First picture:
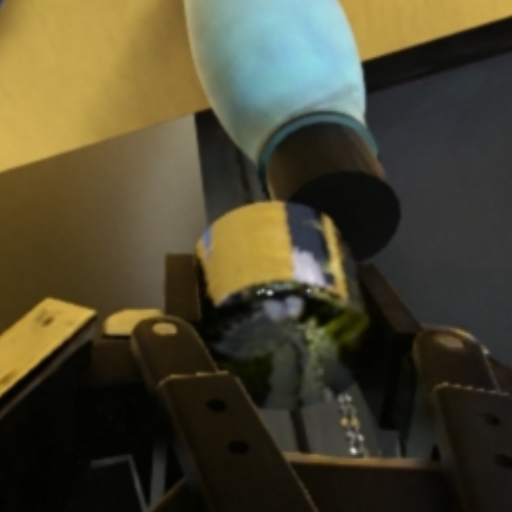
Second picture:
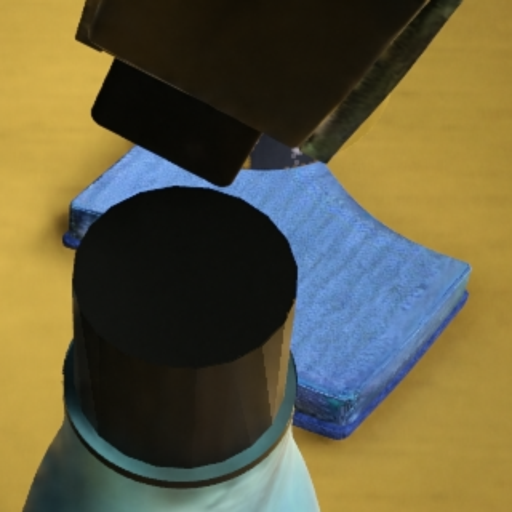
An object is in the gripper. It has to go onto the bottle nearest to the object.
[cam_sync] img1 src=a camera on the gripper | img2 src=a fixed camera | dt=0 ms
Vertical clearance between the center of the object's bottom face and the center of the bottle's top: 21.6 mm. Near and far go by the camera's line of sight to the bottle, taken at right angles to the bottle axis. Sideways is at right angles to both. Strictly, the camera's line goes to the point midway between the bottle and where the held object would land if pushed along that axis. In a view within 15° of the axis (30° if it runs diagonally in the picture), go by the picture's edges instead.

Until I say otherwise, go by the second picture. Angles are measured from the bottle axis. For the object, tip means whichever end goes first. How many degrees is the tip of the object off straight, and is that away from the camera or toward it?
4°, toward the camera
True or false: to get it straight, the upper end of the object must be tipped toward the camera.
True
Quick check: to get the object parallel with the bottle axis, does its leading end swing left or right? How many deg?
1 degree left
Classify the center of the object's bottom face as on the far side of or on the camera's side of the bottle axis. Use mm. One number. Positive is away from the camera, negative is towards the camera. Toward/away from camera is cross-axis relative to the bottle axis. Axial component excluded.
21.2
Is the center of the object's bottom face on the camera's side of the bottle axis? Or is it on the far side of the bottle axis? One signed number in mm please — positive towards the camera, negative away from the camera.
-21.2
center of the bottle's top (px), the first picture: [339, 222]
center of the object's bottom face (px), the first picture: [270, 263]
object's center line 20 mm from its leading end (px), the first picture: [278, 322]
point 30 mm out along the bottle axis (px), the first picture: [368, 295]
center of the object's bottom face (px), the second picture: [257, 73]
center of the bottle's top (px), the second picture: [185, 273]
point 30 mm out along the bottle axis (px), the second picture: [191, 146]
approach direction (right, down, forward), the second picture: [-0.01, 0.57, 0.82]
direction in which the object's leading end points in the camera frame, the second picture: [0.00, 0.63, 0.78]
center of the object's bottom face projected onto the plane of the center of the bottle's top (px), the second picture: [249, 165]
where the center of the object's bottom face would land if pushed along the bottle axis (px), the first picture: [259, 213]
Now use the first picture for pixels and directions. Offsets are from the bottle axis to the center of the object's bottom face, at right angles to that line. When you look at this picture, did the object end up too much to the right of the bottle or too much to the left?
left
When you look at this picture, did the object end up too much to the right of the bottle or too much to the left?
left
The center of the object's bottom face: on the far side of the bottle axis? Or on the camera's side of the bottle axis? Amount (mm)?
10.7 mm to the camera's side
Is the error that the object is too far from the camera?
No
